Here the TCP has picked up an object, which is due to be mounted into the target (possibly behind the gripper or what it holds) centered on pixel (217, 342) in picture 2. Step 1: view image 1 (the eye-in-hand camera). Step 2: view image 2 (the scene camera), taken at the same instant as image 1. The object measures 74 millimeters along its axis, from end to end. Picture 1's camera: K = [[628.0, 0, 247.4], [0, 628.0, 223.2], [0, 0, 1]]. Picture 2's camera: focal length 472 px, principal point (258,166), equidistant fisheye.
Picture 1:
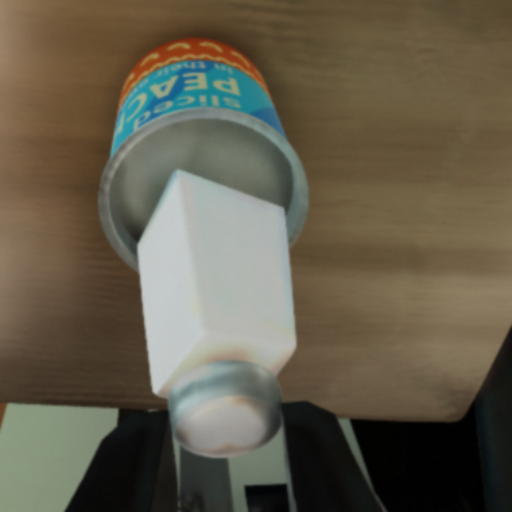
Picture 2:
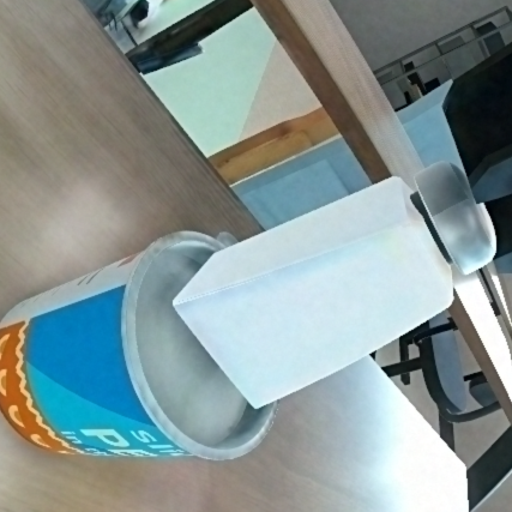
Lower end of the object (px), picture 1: (208,226)
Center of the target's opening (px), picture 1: (205,207)
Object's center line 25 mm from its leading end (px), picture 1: (215,282)
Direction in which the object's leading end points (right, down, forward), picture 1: [-0.12, -0.63, 0.77]
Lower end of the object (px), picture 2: (231,325)
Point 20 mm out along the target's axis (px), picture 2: (276,326)
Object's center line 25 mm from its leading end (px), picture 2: (308,292)
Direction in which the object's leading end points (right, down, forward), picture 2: [-0.80, 0.48, 0.34]
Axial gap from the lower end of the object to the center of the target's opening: 5 mm
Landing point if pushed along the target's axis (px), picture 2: (217,329)
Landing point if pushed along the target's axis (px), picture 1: (207,217)
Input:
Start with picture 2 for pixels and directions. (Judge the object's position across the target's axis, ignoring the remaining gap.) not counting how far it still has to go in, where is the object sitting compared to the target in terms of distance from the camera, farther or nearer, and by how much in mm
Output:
farther, 2 mm
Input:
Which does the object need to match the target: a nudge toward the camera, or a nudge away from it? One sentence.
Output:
It needs a nudge toward the camera.
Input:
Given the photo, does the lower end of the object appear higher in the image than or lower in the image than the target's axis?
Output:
Higher
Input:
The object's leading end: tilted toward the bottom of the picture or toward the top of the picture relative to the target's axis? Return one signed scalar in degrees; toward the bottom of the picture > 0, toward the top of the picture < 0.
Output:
6
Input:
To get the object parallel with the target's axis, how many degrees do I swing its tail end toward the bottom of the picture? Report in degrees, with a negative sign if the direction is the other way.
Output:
6
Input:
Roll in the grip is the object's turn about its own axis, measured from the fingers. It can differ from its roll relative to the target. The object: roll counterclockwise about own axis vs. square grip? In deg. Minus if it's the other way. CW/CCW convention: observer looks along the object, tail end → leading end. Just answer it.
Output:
-33
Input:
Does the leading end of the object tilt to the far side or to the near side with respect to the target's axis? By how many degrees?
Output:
3 degrees to the near side
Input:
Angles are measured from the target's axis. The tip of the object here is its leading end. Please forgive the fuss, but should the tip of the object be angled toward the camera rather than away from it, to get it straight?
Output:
No
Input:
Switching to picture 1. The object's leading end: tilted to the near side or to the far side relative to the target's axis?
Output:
Near side
